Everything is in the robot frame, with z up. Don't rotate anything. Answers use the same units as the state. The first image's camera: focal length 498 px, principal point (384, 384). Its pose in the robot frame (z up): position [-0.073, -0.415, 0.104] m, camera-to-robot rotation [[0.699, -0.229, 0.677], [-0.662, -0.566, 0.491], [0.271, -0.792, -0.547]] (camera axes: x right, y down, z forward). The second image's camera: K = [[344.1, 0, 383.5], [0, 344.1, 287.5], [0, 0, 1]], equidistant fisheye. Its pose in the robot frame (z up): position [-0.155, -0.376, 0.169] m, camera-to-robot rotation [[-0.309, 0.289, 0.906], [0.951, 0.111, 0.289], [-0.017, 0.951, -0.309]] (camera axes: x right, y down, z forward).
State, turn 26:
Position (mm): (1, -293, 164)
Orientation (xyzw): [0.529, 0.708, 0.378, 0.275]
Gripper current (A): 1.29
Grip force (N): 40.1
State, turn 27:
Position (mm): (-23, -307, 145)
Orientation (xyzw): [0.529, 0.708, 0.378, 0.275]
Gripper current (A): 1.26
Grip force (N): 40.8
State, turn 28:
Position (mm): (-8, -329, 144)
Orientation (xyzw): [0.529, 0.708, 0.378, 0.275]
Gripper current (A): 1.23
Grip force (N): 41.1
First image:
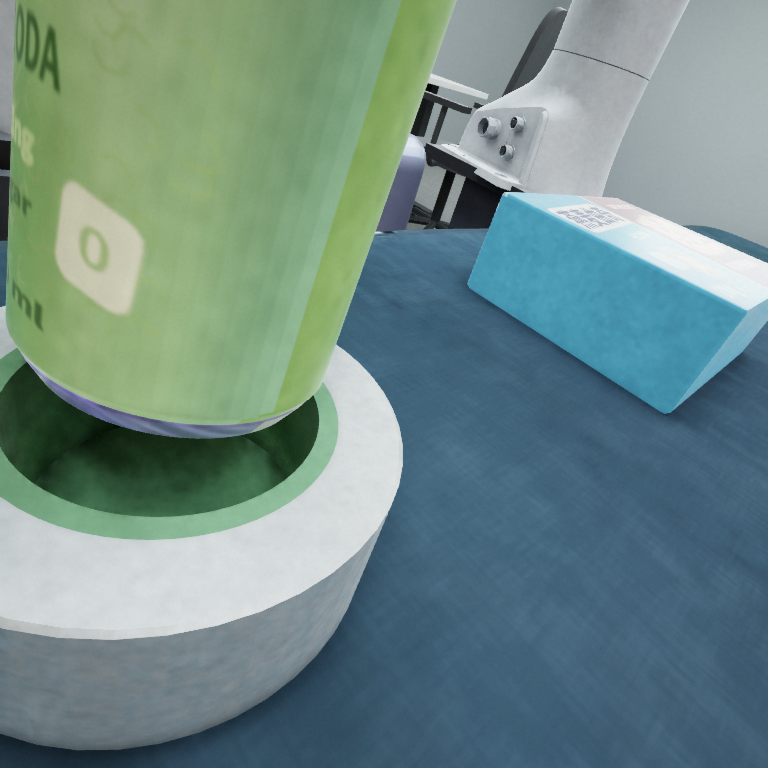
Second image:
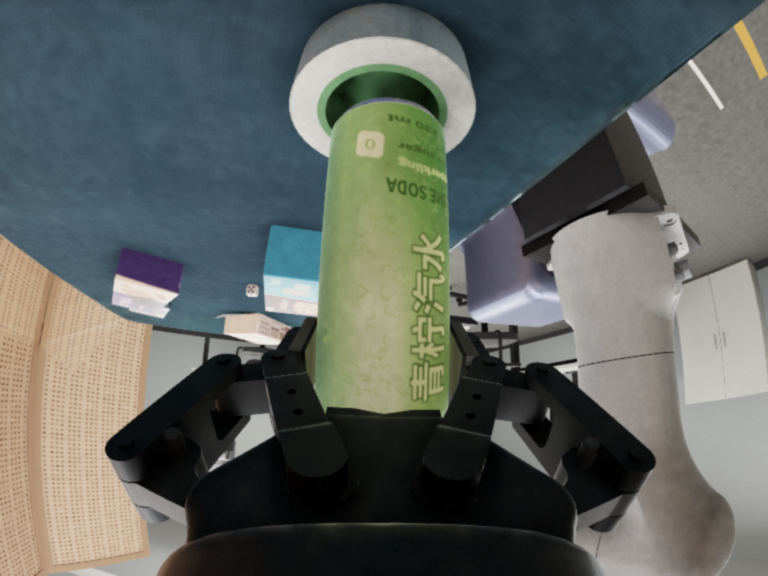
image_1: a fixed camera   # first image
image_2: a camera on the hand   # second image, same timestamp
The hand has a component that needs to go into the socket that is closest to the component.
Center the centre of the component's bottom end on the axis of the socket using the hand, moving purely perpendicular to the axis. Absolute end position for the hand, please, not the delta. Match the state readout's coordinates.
(-10, -333, 144)
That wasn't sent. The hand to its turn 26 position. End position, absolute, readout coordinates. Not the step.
(1, -293, 164)
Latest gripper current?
1.23 A
